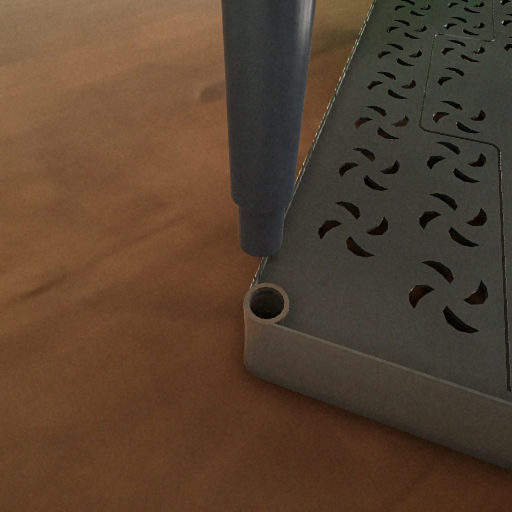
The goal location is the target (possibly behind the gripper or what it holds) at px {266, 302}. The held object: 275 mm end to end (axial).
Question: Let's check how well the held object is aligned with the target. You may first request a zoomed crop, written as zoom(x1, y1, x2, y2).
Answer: zoom(90, 30, 380, 320)
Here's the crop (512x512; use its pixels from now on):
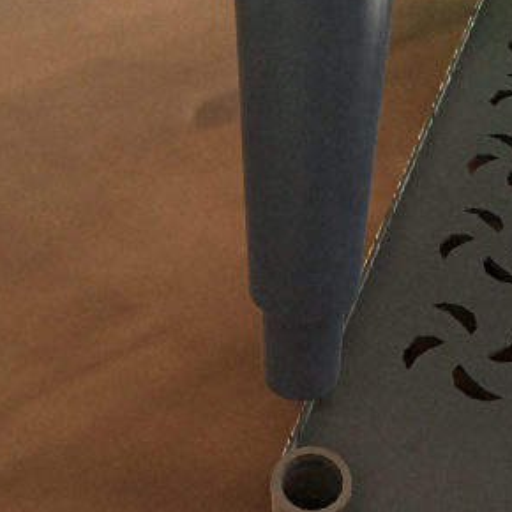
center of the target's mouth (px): [311, 481]
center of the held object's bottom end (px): [300, 372]
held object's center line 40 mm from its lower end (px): [308, 136]
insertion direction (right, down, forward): [0.00, 0.57, 0.82]
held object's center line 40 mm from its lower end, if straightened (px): [304, 156]

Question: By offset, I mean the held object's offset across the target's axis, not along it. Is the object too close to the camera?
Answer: No.

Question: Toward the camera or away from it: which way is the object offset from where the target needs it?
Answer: Away

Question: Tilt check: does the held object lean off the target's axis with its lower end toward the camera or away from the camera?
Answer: toward

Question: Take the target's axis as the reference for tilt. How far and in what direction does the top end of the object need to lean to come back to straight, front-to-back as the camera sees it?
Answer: 6° toward the camera
